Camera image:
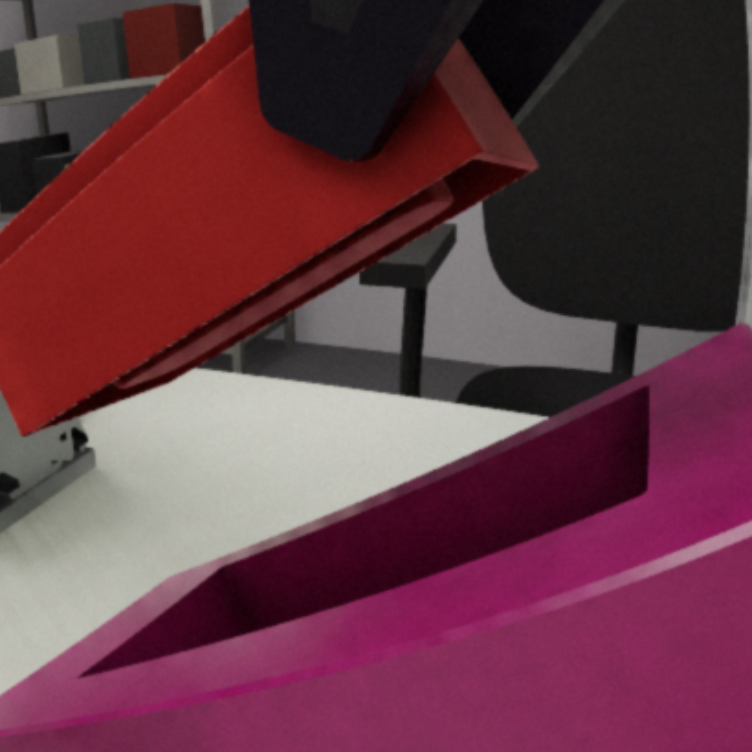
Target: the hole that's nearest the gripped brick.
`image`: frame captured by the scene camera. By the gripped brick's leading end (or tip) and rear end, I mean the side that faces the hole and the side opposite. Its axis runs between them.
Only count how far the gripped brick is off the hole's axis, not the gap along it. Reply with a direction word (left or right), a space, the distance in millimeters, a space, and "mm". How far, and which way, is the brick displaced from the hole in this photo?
right 4.0 mm

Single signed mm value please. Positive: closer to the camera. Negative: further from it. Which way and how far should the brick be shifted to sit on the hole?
6.1

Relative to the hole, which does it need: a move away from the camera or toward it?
toward

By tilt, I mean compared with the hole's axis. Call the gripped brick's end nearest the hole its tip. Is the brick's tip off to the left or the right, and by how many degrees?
The left, 2°

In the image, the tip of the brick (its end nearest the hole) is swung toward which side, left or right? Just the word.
left
